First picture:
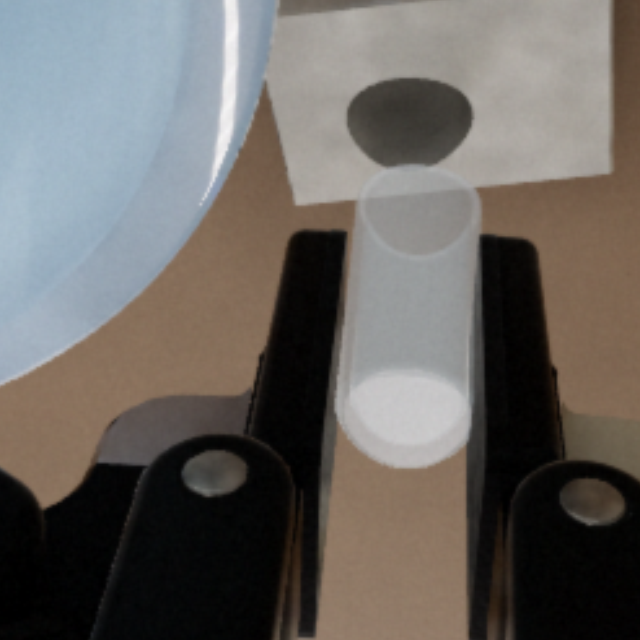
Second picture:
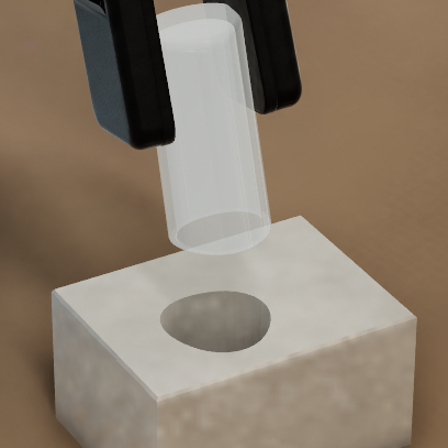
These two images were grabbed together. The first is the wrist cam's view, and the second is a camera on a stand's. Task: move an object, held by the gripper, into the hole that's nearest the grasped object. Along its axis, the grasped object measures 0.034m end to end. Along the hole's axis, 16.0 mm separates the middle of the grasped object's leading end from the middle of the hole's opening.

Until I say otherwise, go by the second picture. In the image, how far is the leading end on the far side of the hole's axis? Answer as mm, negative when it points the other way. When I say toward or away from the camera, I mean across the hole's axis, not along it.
-0.1
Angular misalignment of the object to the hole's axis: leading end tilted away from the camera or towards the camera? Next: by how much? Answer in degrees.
Towards, 5.7 deg
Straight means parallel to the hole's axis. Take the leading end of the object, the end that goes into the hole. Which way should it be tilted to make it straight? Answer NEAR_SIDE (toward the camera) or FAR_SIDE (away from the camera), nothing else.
FAR_SIDE
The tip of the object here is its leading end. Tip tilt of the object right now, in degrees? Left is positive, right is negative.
-7.3°
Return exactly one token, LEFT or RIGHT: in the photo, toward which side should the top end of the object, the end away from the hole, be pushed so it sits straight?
RIGHT
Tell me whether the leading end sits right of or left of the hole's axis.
Right
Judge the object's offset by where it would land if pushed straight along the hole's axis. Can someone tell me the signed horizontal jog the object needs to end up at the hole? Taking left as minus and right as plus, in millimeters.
-0.7 mm
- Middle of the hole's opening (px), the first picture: (409, 123)
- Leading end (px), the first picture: (418, 212)
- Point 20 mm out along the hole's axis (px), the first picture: (415, 233)
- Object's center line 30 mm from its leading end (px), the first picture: (408, 390)
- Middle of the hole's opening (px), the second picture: (217, 320)
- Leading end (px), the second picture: (222, 232)
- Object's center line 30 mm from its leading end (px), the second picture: (196, 47)
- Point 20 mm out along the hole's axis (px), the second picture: (217, 209)
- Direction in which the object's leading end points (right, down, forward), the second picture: [0.13, 0.87, 0.48]
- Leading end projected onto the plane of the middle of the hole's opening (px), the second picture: (221, 321)
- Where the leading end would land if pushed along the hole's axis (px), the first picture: (413, 126)
